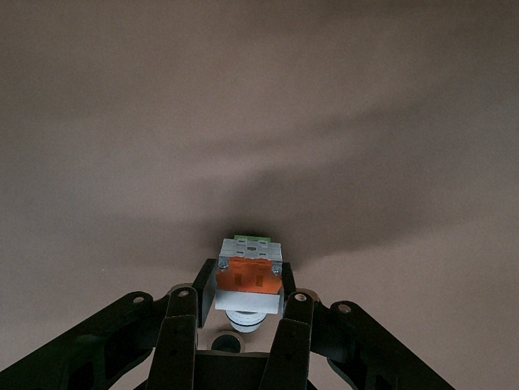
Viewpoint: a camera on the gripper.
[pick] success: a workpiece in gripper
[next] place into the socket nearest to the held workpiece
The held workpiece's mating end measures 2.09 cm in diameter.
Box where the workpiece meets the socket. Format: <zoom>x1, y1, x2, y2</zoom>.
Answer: <zoom>170, 170, 390, 390</zoom>
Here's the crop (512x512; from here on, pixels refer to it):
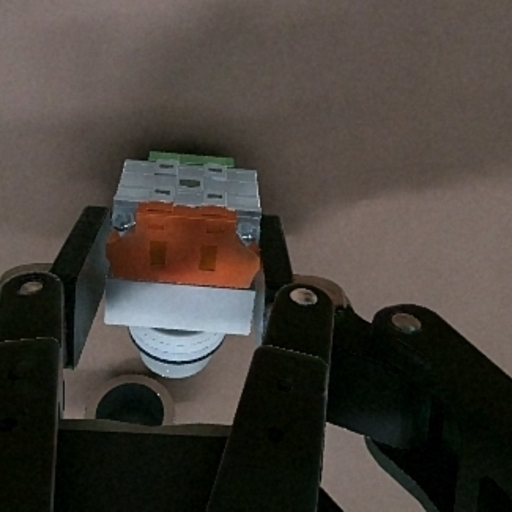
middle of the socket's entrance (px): (129, 413)
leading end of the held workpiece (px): (175, 346)
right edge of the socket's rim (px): (164, 413)
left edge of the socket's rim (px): (95, 413)
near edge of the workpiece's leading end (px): (175, 379)
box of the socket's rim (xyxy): [95, 383, 164, 448]
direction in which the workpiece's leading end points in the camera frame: [-0.08, 0.93, 0.36]
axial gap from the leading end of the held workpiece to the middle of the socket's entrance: 32.4 mm
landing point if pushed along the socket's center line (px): (169, 425)
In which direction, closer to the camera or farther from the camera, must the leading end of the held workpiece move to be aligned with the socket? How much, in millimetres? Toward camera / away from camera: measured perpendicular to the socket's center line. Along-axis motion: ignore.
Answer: farther, 3.7 mm
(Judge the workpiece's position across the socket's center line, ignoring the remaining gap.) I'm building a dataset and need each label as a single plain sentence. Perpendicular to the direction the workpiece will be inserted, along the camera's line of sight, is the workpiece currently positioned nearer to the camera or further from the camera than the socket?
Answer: It is positioned nearer to the camera.
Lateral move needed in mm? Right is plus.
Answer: -12.5 mm
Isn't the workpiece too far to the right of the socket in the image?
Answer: Yes
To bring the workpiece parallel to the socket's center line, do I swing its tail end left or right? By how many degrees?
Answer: left, 1°
